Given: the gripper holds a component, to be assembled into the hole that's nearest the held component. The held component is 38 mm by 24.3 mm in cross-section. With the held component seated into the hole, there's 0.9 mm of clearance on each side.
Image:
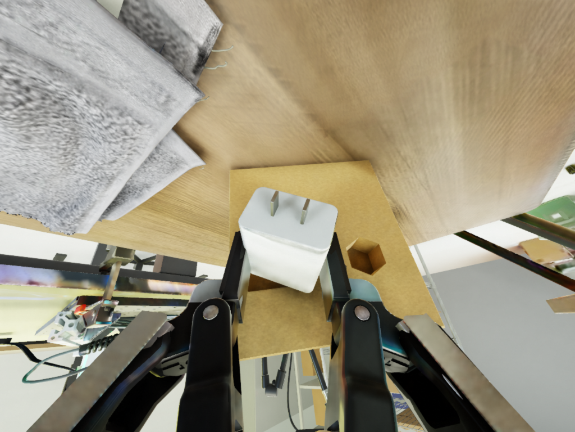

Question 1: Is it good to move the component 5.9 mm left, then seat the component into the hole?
No. Tilt the component's back end 7° towards the camera, pivoting on its leading end. Turn it 27° counterclockwise, as seen from its back end. Then make that move, and slide it straight in.
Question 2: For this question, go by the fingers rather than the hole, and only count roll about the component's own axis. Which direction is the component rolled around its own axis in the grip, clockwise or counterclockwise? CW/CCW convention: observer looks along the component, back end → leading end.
clockwise
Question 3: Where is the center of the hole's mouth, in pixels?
(275, 266)
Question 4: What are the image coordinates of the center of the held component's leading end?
(285, 264)
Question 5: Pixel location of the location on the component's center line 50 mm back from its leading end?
(288, 211)
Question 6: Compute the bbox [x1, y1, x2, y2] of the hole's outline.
[241, 242, 311, 292]
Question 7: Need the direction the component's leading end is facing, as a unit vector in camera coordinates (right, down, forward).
[-0.03, 0.61, 0.79]
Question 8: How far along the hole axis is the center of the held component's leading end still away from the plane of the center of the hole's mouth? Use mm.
4.6 mm
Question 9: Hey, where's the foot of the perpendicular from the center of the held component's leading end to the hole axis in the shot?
(275, 263)
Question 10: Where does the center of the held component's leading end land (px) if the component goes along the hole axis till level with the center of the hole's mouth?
(285, 267)
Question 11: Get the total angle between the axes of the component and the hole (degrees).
7°
